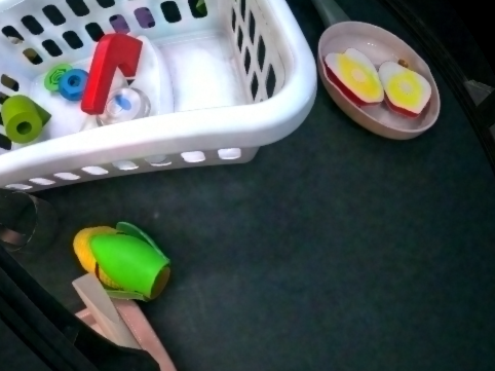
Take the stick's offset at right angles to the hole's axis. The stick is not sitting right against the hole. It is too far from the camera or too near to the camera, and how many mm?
Too far from the camera, by 2.0 mm.
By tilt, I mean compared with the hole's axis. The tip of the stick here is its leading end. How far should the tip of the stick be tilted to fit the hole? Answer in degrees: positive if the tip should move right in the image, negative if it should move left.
+10°
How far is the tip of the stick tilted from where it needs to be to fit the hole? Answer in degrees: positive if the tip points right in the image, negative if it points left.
-10°
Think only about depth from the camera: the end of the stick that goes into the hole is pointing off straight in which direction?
Toward the camera
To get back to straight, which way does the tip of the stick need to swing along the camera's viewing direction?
Away from the camera
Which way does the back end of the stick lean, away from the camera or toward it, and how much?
Away from the camera, 18 degrees.
